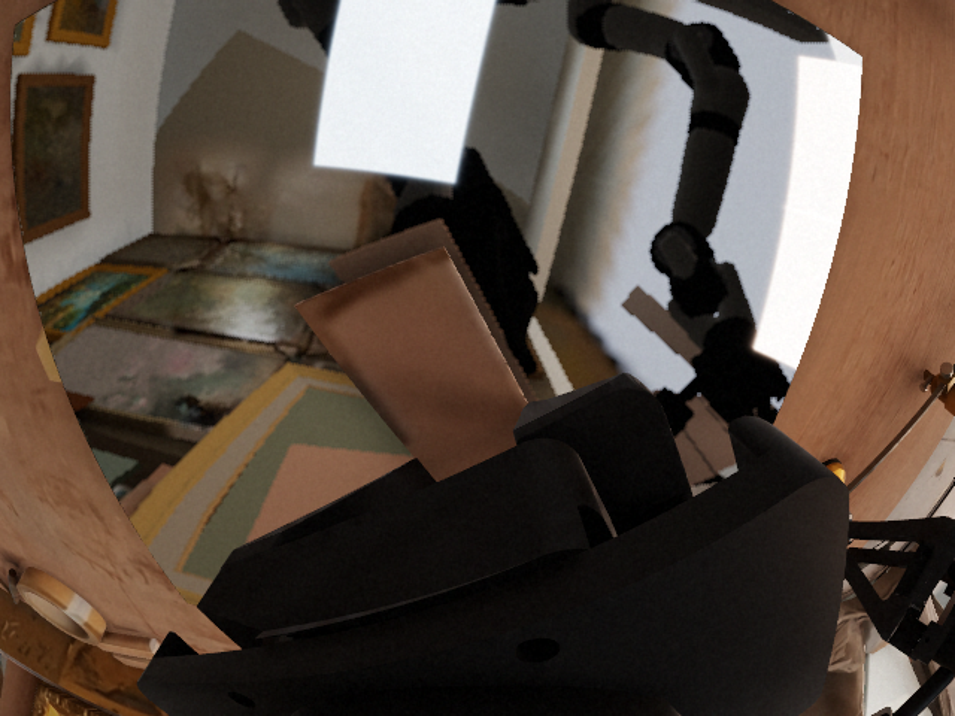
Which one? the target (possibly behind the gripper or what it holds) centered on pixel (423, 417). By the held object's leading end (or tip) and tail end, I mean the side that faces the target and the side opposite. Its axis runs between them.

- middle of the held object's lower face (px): (467, 430)
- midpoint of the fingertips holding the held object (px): (483, 446)
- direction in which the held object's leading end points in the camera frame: [-0.09, -0.43, 0.90]
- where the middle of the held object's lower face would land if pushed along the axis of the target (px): (462, 392)
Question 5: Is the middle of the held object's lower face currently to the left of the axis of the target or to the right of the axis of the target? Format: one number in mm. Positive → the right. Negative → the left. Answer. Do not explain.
+15
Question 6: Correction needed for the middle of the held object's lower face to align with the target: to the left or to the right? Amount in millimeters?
15 mm left
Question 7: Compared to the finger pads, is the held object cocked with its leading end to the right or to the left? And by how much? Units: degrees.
Can't tell exactly from this view: somewhere between 9.0° left and 24.0° right. A closer look or another angle would help.
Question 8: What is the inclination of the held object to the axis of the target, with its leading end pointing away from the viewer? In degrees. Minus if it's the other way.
+2.9
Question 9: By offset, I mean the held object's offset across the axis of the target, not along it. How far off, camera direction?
10 mm too close to the camera.
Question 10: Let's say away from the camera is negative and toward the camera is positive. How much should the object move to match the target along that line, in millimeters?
-10 mm
